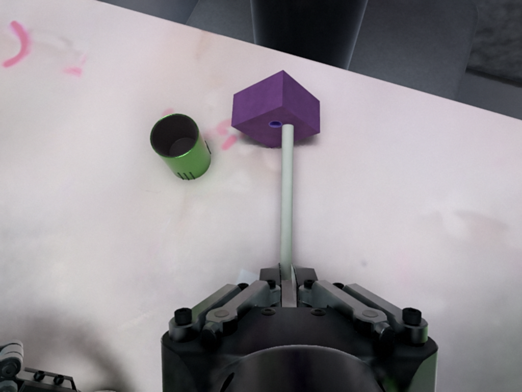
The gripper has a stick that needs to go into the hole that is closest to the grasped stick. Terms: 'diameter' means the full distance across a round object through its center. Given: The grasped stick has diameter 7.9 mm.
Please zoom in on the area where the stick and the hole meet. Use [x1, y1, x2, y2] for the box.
[240, 90, 340, 190]
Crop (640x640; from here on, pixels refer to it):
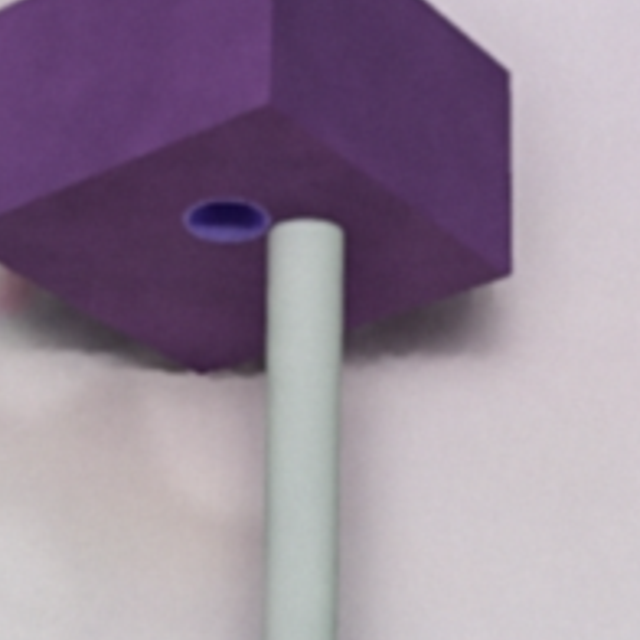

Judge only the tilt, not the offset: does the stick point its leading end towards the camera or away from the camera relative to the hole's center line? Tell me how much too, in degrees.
towards, 11.6 deg

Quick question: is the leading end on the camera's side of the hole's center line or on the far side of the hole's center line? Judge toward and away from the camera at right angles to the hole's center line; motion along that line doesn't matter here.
camera's side

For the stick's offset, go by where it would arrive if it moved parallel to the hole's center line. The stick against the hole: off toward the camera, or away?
toward the camera

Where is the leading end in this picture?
[306, 229]

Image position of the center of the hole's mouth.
[226, 220]

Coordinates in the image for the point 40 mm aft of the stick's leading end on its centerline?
[300, 598]

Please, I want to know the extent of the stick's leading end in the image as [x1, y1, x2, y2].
[269, 218, 342, 240]

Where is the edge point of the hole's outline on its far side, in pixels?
[227, 240]

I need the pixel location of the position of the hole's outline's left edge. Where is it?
[187, 220]

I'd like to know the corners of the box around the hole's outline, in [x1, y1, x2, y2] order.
[187, 201, 266, 239]

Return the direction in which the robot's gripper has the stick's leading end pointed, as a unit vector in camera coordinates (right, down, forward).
[0.02, -0.99, 0.10]

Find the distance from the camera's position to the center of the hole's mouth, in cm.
24.9 cm

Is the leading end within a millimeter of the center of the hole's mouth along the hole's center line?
no

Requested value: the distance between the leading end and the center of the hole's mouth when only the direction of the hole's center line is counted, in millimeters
5.1 mm

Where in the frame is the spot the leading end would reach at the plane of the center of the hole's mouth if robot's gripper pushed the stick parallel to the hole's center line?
[306, 187]

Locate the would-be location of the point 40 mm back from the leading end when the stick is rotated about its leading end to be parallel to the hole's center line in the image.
[298, 579]

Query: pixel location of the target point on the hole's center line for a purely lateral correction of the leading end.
[225, 262]
